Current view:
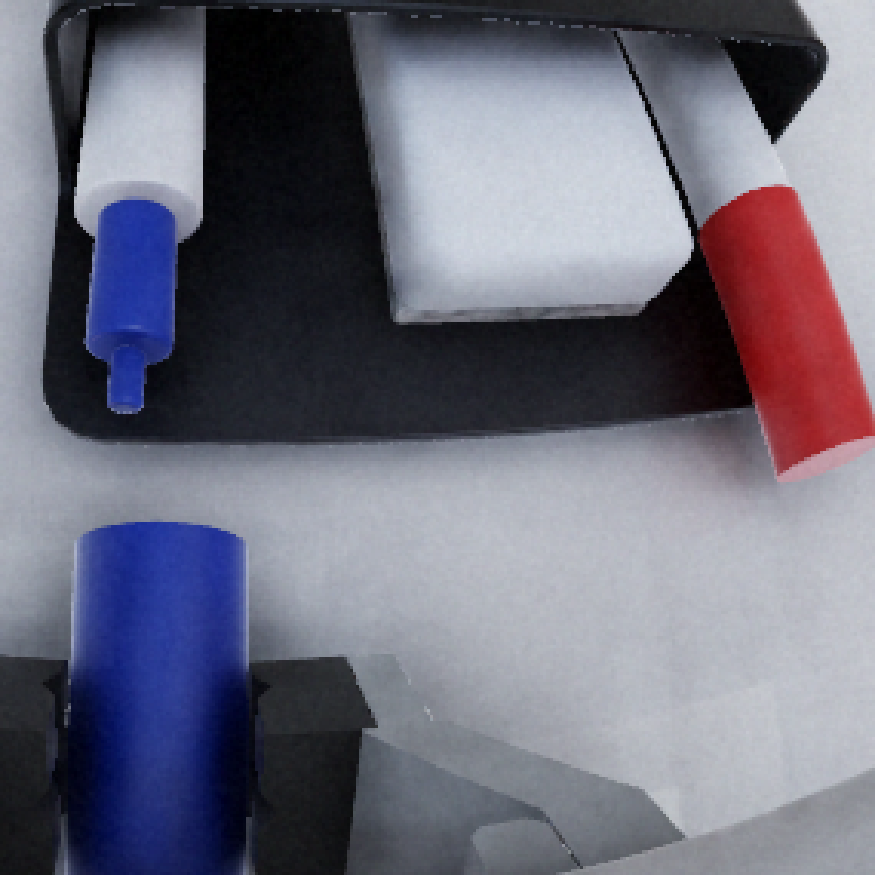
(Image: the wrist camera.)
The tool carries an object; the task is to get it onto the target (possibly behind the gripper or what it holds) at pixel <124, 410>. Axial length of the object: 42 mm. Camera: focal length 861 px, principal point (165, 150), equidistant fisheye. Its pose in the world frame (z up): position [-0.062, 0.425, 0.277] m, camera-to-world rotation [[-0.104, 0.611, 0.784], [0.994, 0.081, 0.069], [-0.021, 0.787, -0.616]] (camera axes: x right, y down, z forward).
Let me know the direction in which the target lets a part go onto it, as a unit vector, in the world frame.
[0.00, 0.00, -1.00]

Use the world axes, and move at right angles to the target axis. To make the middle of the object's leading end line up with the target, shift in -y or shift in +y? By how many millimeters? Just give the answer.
4 mm -y

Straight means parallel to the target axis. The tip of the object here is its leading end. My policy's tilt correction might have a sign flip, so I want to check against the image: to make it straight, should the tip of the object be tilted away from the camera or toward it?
The tip should be tilted toward the camera.

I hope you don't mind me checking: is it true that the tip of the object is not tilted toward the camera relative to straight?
Yes

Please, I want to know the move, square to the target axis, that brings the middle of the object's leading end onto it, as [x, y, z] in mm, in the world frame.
[2.5, -4.5, 0.0]

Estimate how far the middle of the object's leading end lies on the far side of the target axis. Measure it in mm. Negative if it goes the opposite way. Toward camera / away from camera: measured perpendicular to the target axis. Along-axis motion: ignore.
-2

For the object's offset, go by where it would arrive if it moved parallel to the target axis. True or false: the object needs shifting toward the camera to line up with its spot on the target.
False

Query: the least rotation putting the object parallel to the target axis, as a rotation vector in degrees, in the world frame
[0, 7, 0]

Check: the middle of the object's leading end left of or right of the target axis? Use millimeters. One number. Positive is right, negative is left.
5

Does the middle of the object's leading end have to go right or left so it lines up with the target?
Left
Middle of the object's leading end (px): (160, 550)
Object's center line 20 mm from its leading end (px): (158, 727)
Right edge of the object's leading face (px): (247, 551)
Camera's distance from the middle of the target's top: 10.5 cm
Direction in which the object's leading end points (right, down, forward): [0.01, -0.70, 0.71]
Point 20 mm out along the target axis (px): (117, 573)
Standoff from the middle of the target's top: 18 mm
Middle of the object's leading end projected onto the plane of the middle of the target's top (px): (164, 405)
